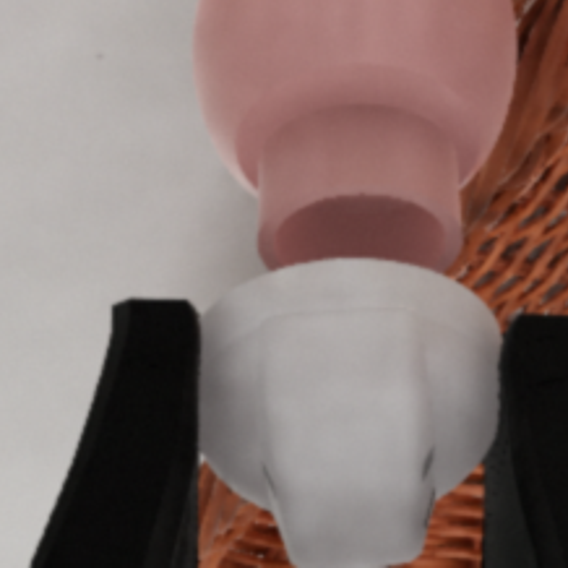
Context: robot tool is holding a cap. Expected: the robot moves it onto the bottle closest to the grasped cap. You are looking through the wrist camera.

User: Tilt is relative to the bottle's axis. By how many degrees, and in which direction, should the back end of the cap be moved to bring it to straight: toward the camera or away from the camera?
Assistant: 5.5°, away from the camera
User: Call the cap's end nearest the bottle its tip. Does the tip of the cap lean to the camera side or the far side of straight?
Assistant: It leans to the far side, by 5.5°.
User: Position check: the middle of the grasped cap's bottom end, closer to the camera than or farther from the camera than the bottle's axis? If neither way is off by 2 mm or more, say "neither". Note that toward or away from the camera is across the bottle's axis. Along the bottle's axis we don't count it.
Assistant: Farther
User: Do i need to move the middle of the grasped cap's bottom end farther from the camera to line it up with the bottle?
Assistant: No
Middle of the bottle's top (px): x=359, y=244
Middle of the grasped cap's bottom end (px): x=345, y=349
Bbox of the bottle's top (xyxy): [256, 184, 462, 298]
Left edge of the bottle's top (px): x=255, y=246
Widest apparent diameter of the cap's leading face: 314 px
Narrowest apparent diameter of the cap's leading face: 182 px
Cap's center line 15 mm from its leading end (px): x=351, y=498
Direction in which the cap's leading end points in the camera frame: [-0.07, -0.70, 0.71]
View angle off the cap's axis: 55.0 degrees
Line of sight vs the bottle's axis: 56.8 degrees
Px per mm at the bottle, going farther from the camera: 6.0
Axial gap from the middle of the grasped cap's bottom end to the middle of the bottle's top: 9.0 mm
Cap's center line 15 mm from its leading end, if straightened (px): x=347, y=506
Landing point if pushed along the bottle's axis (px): x=344, y=264
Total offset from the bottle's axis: 3.7 mm
